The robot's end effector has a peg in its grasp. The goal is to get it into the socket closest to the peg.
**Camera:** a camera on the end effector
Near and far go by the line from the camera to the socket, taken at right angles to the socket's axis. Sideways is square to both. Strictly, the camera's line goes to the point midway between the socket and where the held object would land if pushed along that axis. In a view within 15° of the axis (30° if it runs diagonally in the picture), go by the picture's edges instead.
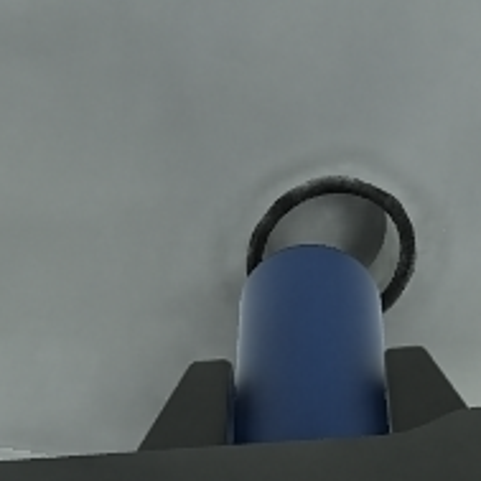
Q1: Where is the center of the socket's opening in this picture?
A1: (332, 258)

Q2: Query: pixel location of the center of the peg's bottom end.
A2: (310, 305)

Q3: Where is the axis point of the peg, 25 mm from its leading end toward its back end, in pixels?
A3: (312, 422)

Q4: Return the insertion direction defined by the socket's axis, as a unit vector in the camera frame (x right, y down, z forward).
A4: [-0.15, -0.40, 0.90]

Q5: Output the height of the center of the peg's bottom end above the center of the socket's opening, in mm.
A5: 14 mm

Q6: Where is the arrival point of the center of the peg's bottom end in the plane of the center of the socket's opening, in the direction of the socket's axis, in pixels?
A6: (286, 249)

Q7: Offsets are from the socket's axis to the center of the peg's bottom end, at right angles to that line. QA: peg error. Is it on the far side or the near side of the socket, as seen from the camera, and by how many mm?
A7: Near side, 4 mm

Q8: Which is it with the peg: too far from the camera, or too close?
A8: Too close to the camera, 4 mm.

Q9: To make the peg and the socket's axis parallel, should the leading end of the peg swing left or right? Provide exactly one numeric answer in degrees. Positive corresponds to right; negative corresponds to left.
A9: -10

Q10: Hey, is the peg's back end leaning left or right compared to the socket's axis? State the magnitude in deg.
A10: Left, 10 degrees
